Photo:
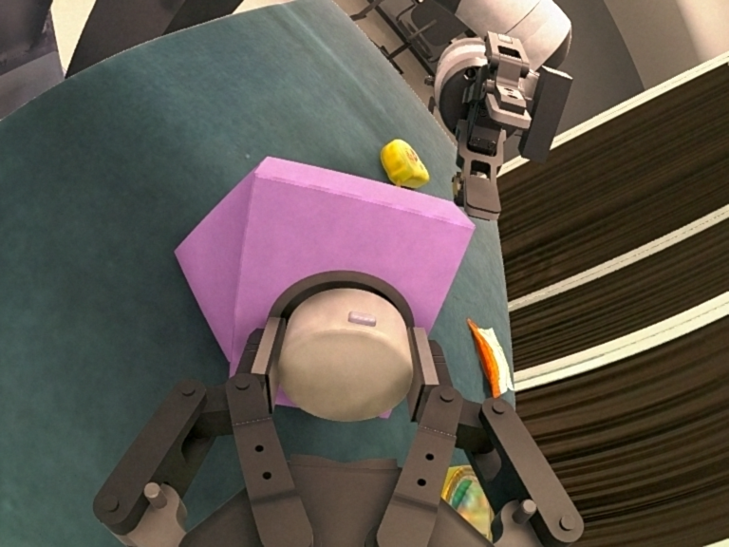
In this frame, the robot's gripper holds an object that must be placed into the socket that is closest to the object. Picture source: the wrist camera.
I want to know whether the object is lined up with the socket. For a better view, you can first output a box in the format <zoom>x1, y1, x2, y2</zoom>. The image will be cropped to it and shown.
<zoom>190, 190, 450, 450</zoom>
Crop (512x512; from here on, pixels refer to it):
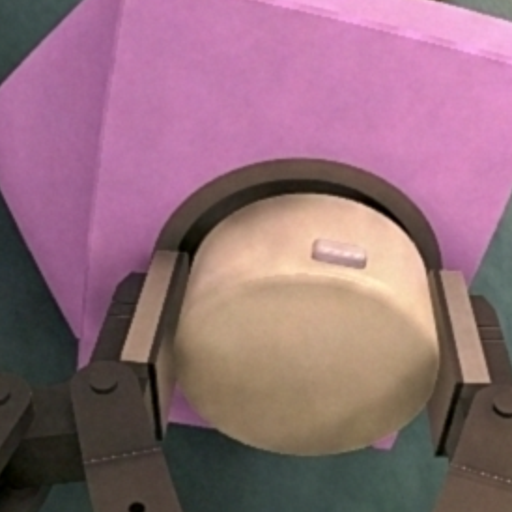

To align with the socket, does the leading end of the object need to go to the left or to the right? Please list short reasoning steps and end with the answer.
Leading end at [308, 293], socket at [296, 287]
Gap along the axis ≈ 3.4 mm
Pushed straight in, it lands at [307, 284]
Its miss has a component of 11.0 px to the right
Scale that way ≈ 4.3 px/mm
Offset = 11.0 / 4.3 = 2.6 mm
=> Left

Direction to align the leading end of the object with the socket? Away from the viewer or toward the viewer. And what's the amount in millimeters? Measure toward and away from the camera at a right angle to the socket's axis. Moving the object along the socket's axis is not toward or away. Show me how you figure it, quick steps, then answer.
Leading end at [308, 293], socket at [296, 287]
Gap along the axis ≈ 3.4 mm
Pushed straight in, it lands at [307, 284]
Its miss has a component of 2.8 px toward the viewer
Scale that way ≈ 3.35 px/mm
Offset = 2.8 / 3.35 = 0.8 mm
=> Away, 0.8 mm

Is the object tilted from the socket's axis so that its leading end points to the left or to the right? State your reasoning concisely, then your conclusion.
Leading end at [308, 293]
20 mm back along its center line: [306, 354]
If it were straight, that would be at [313, 353]
The difference has a component of 7.2 px to the left
At about 4.83 px/mm, that's 7.2 / 4.83 = 1.5 mm
Its tail end leans asin(1.5 / 20) = 4° that way, so its leading end points to the right
=> Right

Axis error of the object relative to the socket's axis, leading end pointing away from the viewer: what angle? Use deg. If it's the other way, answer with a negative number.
-1

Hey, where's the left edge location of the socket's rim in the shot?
[172, 295]

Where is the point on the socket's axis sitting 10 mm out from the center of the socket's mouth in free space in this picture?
[298, 315]

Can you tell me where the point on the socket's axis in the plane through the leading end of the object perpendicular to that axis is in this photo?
[297, 297]
